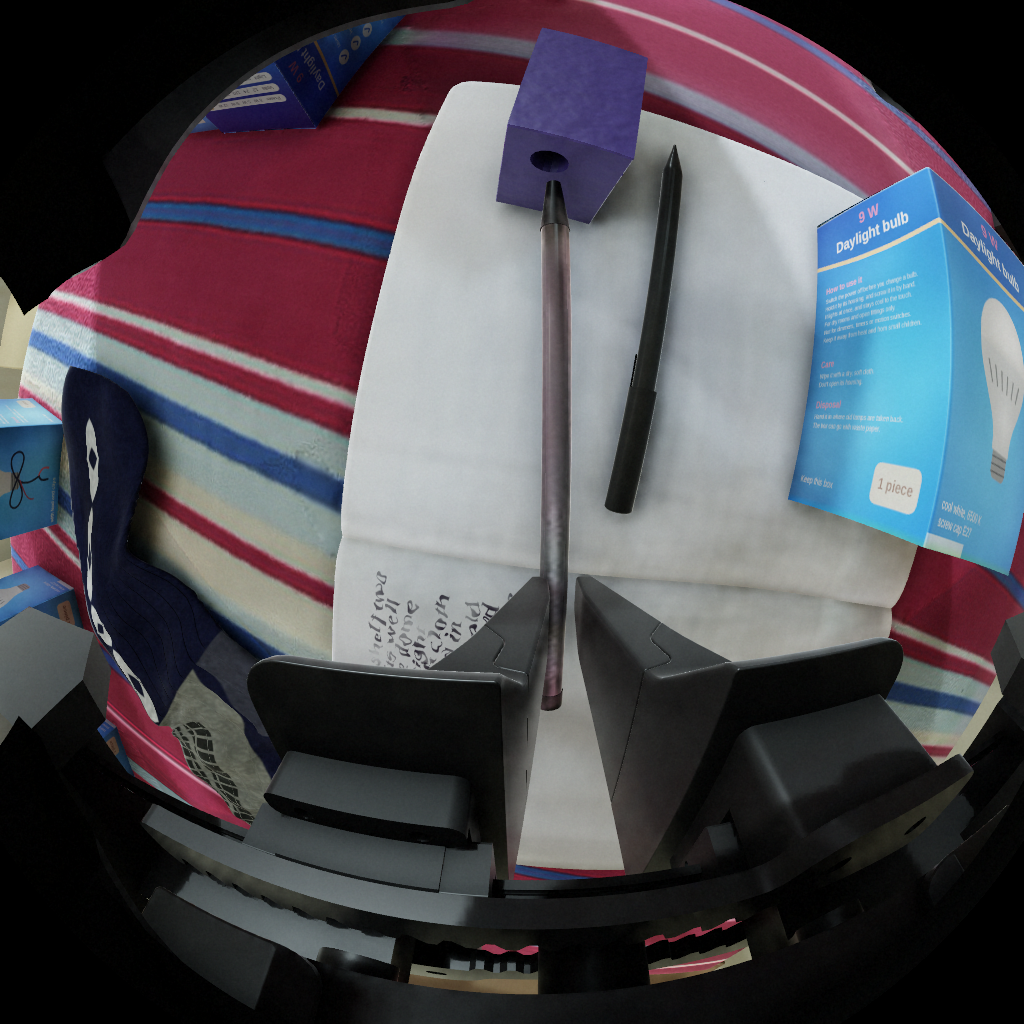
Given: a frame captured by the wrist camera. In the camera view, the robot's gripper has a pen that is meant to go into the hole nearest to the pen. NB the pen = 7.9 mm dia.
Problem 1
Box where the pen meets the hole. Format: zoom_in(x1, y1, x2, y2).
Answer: zoom_in(490, 150, 630, 290)
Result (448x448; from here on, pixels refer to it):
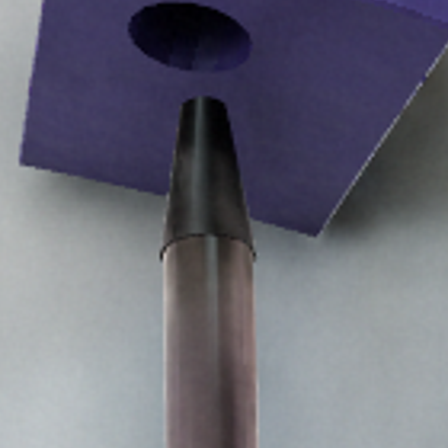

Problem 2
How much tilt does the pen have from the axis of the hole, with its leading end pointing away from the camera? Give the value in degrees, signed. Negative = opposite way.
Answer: 3

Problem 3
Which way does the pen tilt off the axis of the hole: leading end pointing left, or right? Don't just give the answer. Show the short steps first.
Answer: Leading end at (203, 100)
30 mm back along its center line: (211, 390)
If it were straight, that would be at (136, 386)
The difference has a component of 73.2 px right
At about 12.5 px/mm, that's 73.2 / 12.5 = 5.9 mm
Its back end leans asin(5.9 / 30) = 11° that way, so its leading end points left
=> Left

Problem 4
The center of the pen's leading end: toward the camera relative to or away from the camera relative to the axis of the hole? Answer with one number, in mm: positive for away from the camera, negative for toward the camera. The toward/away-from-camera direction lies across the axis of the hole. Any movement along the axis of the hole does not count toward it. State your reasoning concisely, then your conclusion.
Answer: Leading end at (203, 100), hole at (190, 38)
Gap along the axis ≈ 3.0 mm
Pushed straight in, it lands at (209, 75)
Its miss has a component of 32.5 px away from the camera
Scale that way ≈ 6.23 px/mm
Offset = 32.5 / 6.23 = 5.2 mm
=> 5.2

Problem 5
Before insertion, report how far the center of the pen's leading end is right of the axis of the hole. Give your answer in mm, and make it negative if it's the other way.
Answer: 2.3

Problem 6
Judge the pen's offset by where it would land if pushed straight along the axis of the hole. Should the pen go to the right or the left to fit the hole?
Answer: It should go to the left.
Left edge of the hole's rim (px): (127, 25)
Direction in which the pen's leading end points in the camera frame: [0.01, -0.99, -0.16]
